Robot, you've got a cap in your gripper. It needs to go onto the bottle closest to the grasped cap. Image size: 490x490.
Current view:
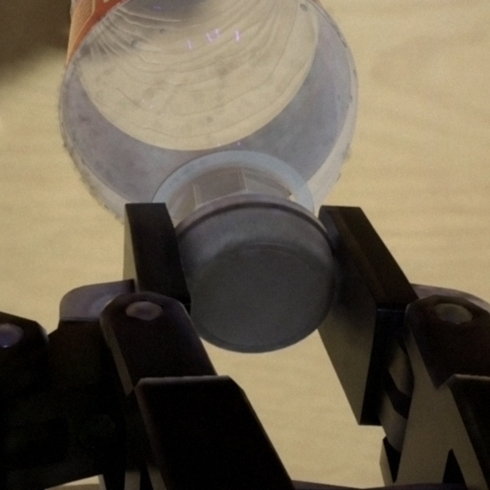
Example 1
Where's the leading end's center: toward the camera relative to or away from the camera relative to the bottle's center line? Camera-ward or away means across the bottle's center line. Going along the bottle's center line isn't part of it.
toward
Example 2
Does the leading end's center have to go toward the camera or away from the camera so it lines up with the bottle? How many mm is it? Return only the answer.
away, 2.2 mm
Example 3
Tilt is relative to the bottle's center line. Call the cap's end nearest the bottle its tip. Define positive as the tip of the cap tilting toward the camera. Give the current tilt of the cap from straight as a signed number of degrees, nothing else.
-2
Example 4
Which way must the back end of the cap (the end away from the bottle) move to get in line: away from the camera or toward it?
Away from the camera
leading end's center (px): (245, 260)
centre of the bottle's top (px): (240, 245)
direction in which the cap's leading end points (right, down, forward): [-0.01, -0.52, 0.85]
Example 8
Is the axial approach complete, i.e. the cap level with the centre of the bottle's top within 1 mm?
no
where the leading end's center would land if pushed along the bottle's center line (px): (239, 235)
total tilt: 2°
